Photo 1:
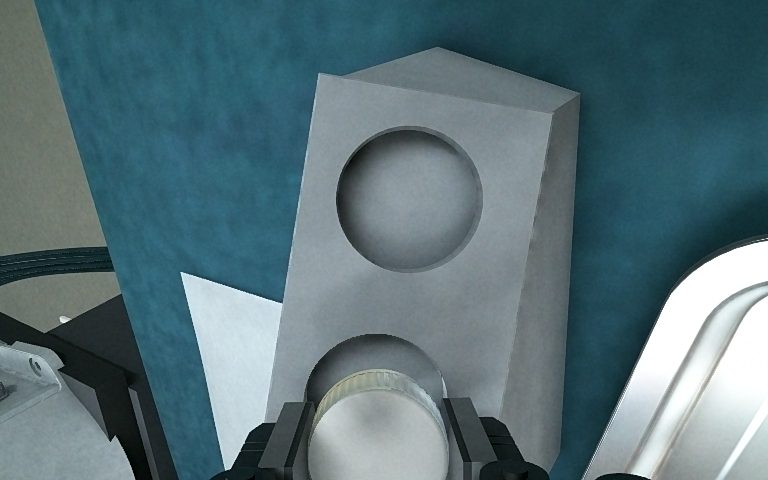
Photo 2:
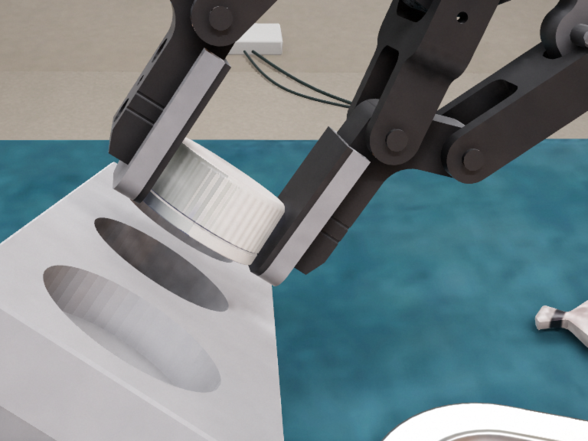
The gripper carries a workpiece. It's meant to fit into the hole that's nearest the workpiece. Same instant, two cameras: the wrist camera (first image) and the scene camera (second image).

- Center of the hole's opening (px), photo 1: (375,405)
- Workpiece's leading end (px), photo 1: (377,434)
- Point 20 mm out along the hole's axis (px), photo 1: (376,432)
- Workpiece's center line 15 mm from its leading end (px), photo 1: (378,456)
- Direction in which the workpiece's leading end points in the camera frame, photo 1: [-0.01, -0.02, 1.00]
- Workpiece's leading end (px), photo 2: (193,226)
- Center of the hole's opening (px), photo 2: (162,263)
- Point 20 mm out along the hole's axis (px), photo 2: (209,196)
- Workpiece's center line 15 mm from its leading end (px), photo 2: (228,174)
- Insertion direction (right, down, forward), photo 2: [-0.57, 0.81, 0.11]
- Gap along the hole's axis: 12.3 mm
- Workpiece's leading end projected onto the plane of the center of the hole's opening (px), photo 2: (164,268)
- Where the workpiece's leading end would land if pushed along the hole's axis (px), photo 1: (377,417)
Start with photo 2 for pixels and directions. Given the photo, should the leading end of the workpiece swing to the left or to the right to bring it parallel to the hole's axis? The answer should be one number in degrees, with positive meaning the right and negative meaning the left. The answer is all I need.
-1
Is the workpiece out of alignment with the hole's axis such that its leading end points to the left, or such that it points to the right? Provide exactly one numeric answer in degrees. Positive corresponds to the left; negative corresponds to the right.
-1
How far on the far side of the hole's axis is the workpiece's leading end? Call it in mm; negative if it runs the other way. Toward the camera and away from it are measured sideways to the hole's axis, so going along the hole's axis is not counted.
-3.1
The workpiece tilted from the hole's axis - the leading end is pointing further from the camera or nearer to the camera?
Nearer
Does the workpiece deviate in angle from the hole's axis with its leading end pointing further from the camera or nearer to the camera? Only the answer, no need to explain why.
Nearer
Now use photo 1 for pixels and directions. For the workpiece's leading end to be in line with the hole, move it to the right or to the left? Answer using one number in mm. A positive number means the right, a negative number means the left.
-0.3
